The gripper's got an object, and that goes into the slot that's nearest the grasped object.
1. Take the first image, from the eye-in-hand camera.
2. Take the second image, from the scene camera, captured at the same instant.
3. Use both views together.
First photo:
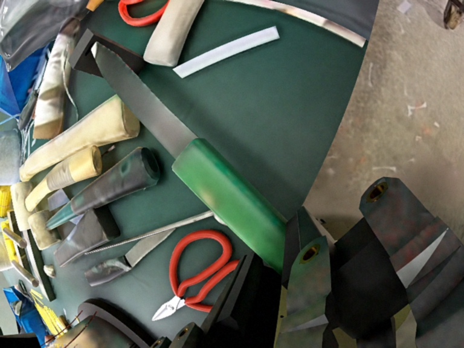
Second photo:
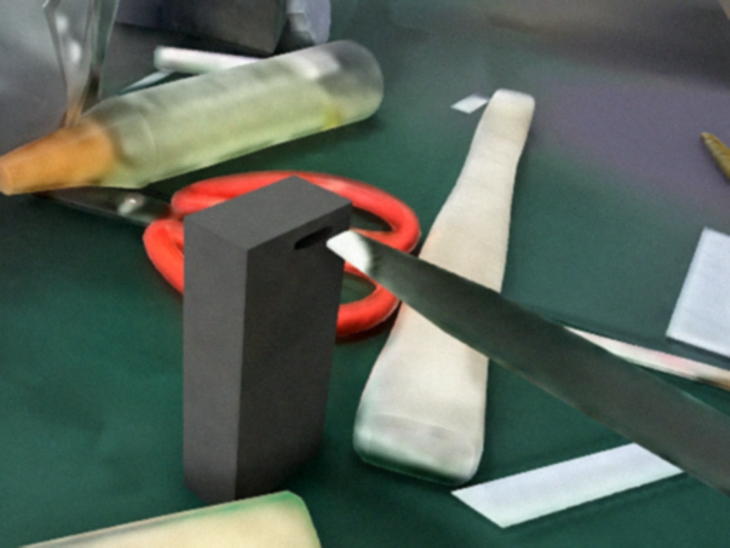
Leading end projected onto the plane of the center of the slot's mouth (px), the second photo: (328, 232)
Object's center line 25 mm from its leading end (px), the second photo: (435, 291)
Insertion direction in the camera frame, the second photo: [-0.79, -0.40, 0.47]
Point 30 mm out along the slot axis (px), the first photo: (102, 65)
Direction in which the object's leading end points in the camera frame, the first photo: [-0.71, -0.70, 0.07]
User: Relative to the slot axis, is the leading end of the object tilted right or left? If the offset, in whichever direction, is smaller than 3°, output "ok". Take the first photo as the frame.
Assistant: ok
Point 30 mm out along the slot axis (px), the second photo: (433, 297)
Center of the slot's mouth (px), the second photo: (313, 238)
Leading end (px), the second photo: (338, 237)
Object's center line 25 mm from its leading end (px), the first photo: (106, 58)
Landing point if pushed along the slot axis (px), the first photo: (93, 44)
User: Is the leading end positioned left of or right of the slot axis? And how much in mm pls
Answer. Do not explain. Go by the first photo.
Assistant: 4.8 mm right
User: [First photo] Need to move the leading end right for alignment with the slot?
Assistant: No
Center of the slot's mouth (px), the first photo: (89, 49)
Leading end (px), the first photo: (94, 45)
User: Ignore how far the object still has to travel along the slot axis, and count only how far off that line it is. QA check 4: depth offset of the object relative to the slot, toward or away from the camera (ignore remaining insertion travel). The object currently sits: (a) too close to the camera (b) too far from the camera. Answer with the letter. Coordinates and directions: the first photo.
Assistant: a
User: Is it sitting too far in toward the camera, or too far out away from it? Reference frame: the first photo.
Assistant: Too far in toward the camera
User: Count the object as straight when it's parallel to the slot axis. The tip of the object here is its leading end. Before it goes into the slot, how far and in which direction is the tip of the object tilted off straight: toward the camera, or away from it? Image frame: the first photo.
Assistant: 3° toward the camera
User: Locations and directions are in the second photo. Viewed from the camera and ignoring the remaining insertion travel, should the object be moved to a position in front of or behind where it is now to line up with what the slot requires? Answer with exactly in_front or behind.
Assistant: in_front
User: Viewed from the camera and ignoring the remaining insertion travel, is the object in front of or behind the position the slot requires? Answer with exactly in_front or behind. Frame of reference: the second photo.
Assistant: behind
